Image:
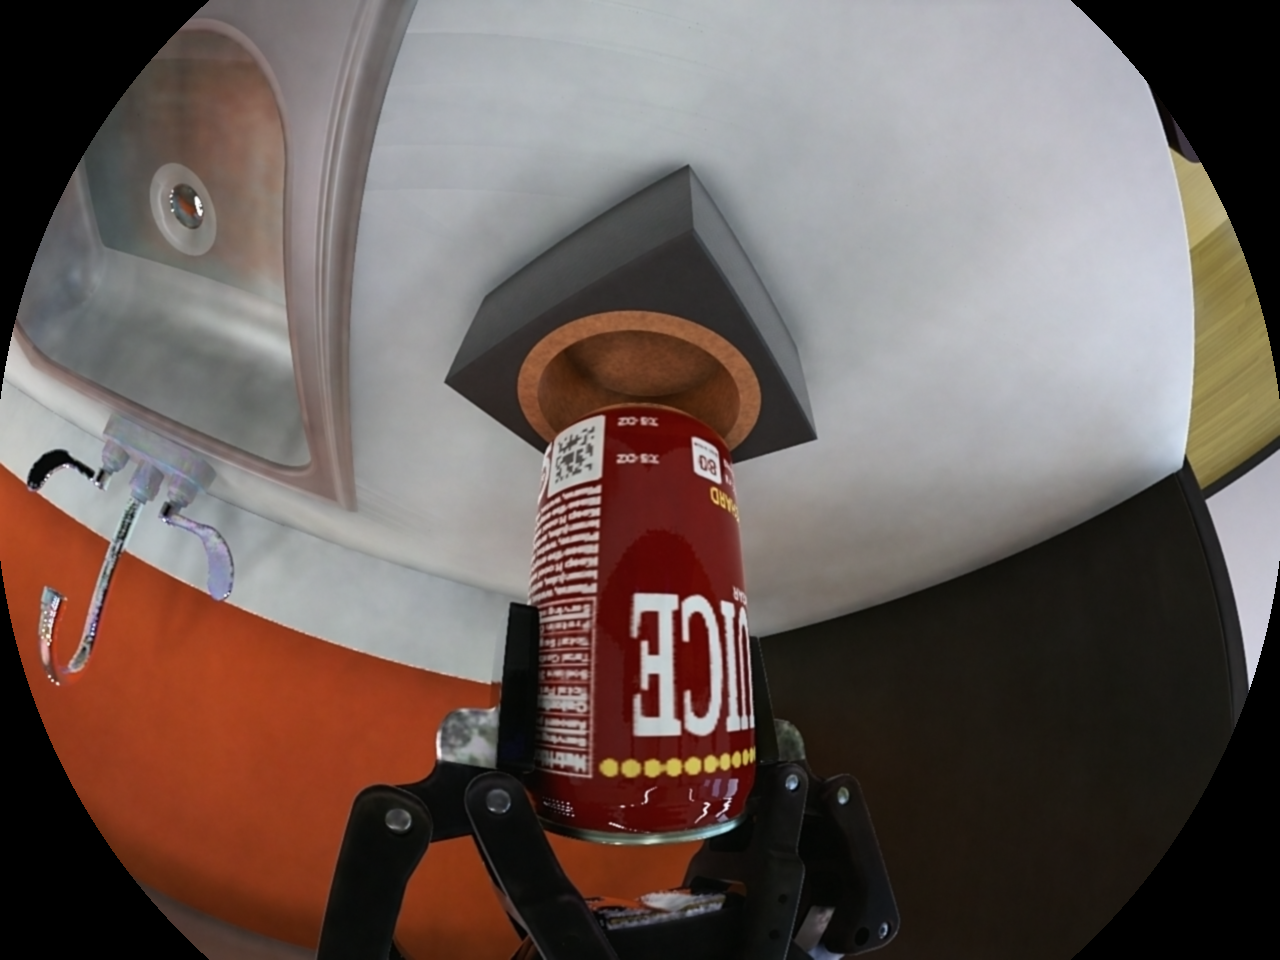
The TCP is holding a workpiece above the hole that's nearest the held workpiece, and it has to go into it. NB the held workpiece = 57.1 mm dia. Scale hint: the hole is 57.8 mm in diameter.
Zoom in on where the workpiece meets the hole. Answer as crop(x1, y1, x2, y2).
crop(240, 190, 980, 930)
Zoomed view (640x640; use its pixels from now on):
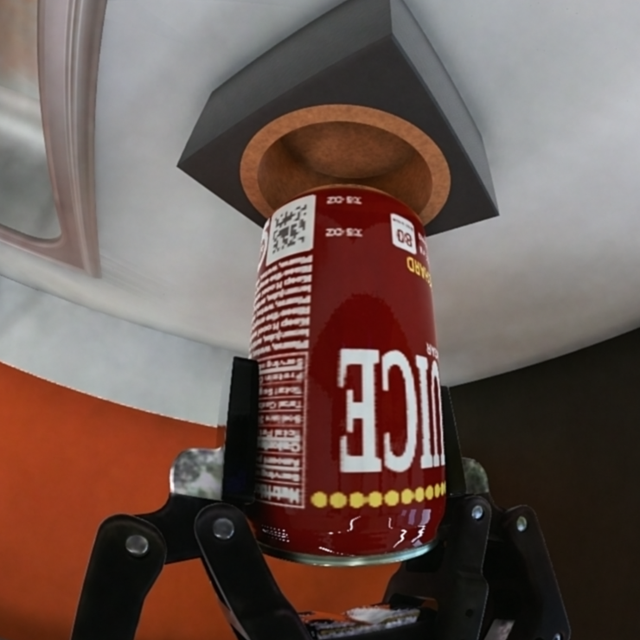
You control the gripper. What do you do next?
Swing the workpiece's back end 4 degrees left, pivoting on its leading end. Shift the workpiece 1.0 mm left and 17.3 mm to the near side. Then push it straight in.
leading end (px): (343, 226)
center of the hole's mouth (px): (344, 189)
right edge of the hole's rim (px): (430, 197)
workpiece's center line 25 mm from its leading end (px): (343, 289)
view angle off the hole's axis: 50 degrees
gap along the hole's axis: 2.7 mm
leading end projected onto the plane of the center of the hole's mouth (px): (344, 220)
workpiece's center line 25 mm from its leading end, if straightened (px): (338, 288)
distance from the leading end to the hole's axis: 17.4 mm
